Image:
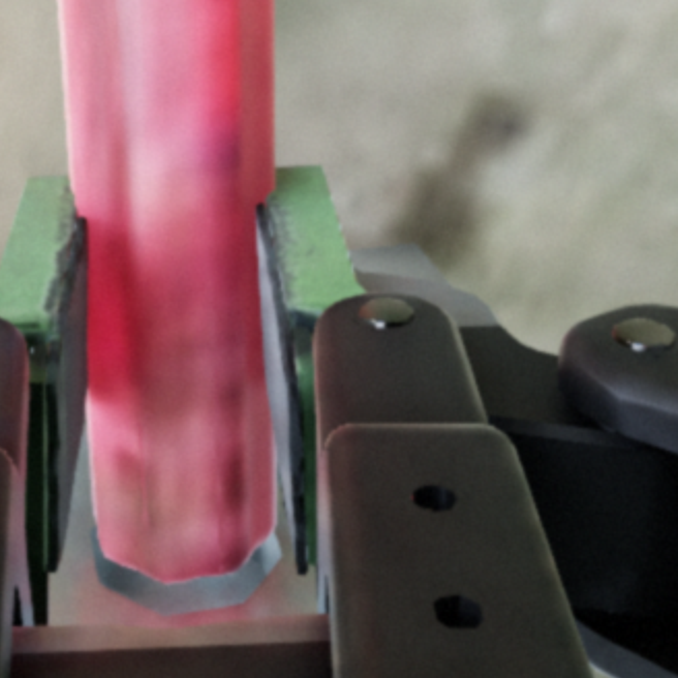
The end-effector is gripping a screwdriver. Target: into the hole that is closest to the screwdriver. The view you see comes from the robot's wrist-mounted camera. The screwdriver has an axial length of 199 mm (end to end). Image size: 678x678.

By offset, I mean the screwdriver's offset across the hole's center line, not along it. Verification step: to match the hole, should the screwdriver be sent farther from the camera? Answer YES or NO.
YES
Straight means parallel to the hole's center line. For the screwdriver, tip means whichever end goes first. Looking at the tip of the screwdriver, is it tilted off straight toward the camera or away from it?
Toward
